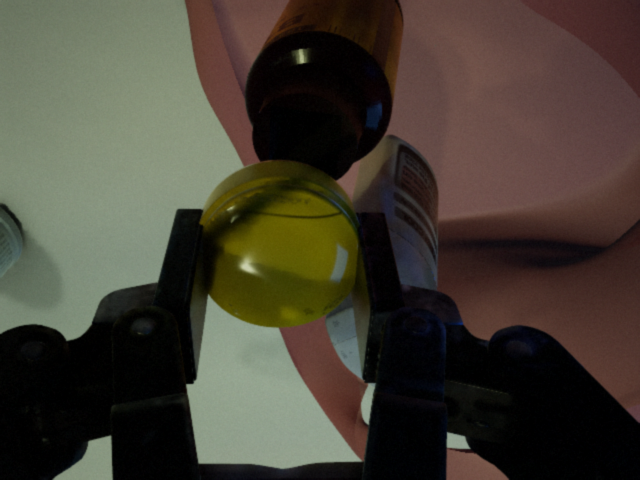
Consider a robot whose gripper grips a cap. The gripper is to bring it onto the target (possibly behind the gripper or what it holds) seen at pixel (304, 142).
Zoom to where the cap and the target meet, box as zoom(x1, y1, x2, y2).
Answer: zoom(150, 50, 510, 410)
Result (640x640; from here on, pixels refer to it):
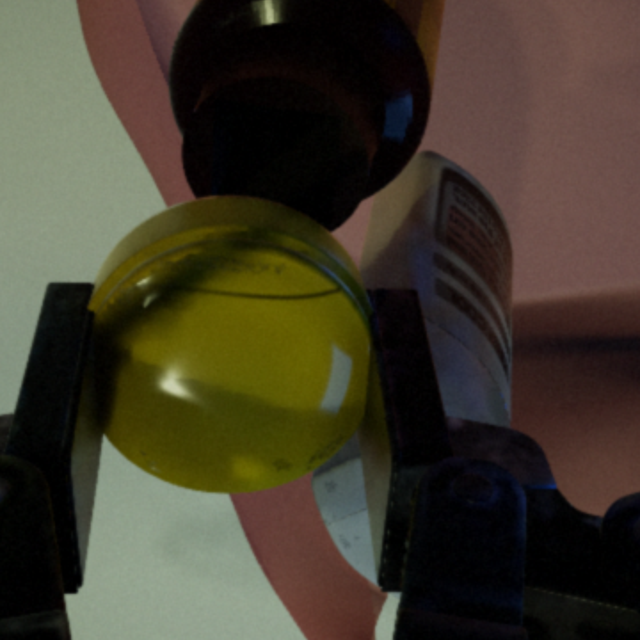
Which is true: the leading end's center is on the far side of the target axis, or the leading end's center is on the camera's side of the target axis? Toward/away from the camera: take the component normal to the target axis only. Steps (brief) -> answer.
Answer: Leading end at (229, 324), target at (274, 164)
Gap along the axis ≈ 39.9 mm
Pushed straight on, it lands at (275, 185)
Its miss has a component of 18.7 px away from the camera
Scale that way ≈ 5.13 px/mm
Offset = 18.7 / 5.13 = 3.6 mm
Final answer: Far side
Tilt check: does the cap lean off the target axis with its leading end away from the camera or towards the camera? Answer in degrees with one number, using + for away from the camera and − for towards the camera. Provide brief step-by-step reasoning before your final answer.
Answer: Leading end at (229, 324)
10 mm back along its center line: (230, 361)
If it were straight, that would be at (215, 368)
The difference has a component of 10.0 px towards the camera
At about 5.6 px/mm, that's 10.0 / 5.6 = 1.8 mm
Its tail end leans asin(1.8 / 10) = 10° that way, so its leading end points away from the camera
Final answer: 10
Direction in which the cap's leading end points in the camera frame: [-0.07, -0.51, 0.86]
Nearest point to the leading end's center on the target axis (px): (227, 302)
